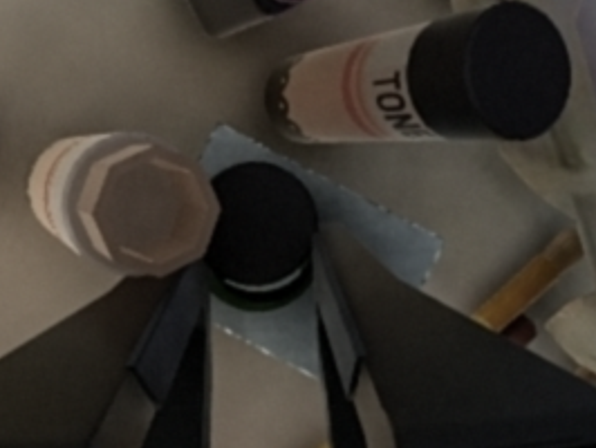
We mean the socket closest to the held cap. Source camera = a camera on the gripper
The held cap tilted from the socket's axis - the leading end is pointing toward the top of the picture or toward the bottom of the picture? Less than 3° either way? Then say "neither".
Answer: Down
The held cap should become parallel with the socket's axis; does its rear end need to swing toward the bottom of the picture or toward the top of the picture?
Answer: Down
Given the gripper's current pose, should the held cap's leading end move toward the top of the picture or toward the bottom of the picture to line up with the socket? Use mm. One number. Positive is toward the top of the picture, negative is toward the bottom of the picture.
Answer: -2.2
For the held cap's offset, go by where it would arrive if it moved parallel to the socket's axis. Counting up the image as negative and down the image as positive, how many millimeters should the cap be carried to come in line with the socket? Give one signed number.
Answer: +2.2 mm
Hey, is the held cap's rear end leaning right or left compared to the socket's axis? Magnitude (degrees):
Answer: 3° right
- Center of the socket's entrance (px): (257, 247)
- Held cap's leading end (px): (258, 234)
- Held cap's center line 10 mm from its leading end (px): (256, 227)
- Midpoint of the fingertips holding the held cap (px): (259, 258)
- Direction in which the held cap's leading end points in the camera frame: [-0.02, 0.21, 0.98]
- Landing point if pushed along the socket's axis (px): (259, 235)
